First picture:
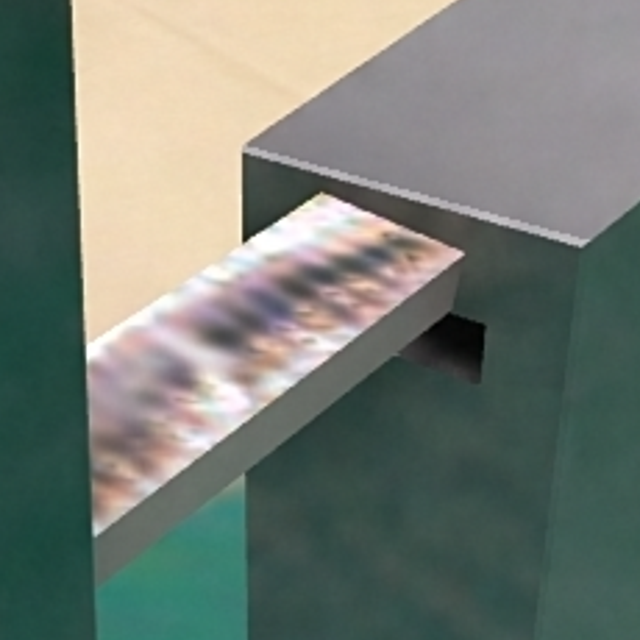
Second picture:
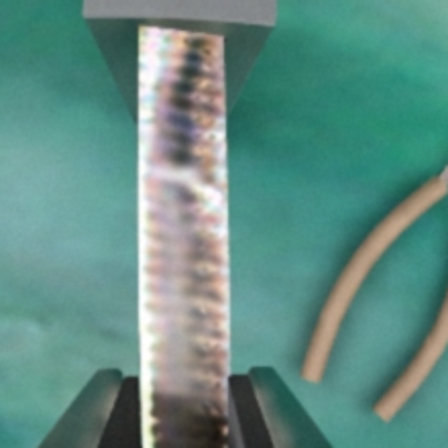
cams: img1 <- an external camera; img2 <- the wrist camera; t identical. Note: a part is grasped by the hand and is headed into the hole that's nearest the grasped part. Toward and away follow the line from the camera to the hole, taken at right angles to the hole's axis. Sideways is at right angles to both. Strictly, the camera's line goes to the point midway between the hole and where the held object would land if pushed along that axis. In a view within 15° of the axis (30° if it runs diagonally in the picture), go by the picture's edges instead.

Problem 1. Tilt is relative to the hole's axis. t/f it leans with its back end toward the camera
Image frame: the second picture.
true

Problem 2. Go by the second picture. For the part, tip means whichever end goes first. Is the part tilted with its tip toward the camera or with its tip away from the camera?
It's tilted 6° with its tip away from the camera.

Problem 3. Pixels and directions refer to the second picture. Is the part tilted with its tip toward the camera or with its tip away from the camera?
It's tilted 6° with its tip away from the camera.

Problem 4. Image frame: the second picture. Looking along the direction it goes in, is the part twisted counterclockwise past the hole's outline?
No.

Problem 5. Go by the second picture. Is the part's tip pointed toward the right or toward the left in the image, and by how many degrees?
Toward the left, 3°

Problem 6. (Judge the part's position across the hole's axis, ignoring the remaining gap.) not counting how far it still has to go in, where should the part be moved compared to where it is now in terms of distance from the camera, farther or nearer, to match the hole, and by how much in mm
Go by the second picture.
farther, 8 mm

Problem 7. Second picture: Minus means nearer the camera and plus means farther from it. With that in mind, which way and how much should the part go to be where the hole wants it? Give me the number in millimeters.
+8 mm
